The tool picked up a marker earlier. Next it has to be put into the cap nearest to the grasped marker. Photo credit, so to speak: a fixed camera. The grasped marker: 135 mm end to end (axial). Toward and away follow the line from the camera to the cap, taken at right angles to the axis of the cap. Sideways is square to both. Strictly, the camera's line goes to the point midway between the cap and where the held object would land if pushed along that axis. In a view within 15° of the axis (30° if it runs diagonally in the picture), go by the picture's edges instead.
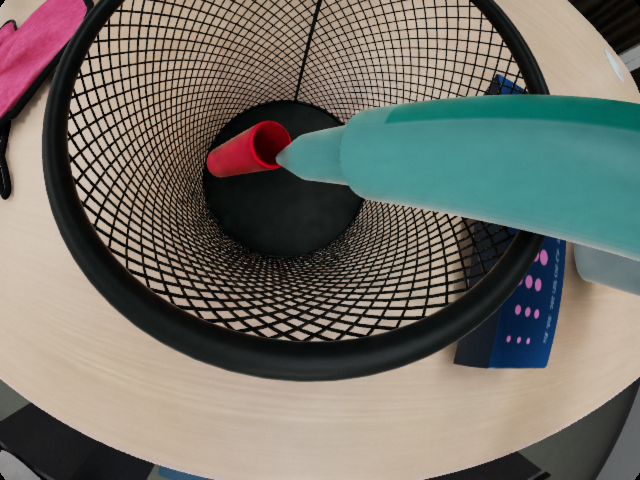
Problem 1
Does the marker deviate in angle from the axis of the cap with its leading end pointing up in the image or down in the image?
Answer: Up
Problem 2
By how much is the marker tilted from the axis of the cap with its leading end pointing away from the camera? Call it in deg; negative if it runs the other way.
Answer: +9.3
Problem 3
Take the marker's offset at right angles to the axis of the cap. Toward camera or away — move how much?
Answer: 7 mm away from the camera.
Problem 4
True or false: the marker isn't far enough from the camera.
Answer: True
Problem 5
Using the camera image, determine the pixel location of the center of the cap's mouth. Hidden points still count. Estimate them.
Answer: [272, 144]
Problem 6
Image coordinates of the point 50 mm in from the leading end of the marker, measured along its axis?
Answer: [449, 156]
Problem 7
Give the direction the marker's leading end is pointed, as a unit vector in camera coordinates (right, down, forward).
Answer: [-0.58, -0.22, 0.79]
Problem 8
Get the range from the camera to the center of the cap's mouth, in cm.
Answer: 9.1 cm
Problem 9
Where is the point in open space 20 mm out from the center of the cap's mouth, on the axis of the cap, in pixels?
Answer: [313, 131]
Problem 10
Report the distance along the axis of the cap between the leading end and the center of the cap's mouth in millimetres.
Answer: 12 mm
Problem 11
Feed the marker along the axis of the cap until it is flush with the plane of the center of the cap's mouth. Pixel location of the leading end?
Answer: [258, 164]
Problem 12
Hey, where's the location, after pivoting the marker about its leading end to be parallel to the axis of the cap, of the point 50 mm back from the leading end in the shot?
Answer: [465, 129]
